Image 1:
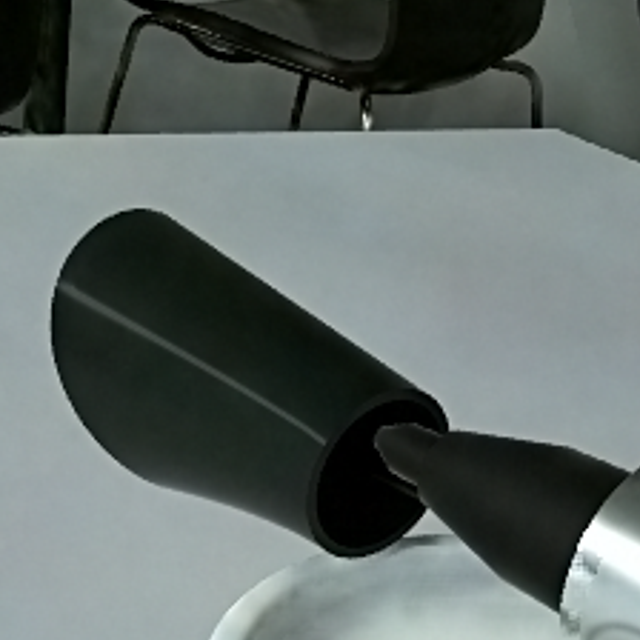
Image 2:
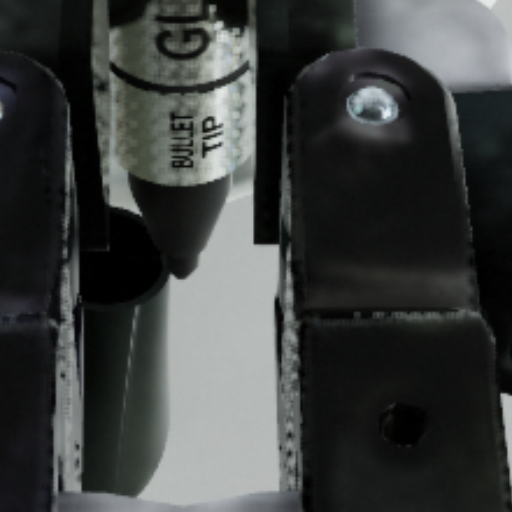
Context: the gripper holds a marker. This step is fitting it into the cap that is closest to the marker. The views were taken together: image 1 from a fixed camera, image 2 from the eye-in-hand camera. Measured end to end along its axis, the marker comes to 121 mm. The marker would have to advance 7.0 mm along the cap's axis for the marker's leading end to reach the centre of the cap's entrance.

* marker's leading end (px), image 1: (378, 435)
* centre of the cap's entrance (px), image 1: (380, 475)
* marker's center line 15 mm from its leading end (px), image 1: (532, 512)
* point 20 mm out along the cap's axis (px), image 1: (549, 586)
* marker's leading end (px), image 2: (181, 275)
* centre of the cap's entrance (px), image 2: (103, 257)
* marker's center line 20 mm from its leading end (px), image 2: (180, 150)
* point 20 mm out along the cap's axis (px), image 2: (115, 132)
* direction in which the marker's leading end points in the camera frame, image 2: [-0.04, 0.58, 0.81]
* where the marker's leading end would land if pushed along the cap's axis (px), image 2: (175, 316)
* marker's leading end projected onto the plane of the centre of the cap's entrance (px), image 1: (320, 398)
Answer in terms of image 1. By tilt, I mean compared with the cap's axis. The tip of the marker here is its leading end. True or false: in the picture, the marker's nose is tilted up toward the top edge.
False
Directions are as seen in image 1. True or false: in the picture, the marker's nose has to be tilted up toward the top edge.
True
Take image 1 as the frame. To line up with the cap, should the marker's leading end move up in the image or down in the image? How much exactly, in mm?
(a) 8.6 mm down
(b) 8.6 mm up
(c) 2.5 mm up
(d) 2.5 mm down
d
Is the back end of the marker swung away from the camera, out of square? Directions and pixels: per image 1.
Yes
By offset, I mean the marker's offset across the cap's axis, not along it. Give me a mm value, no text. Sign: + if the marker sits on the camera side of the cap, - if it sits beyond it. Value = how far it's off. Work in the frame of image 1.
11.0
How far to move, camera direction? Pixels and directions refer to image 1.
11.0 mm away from the camera.
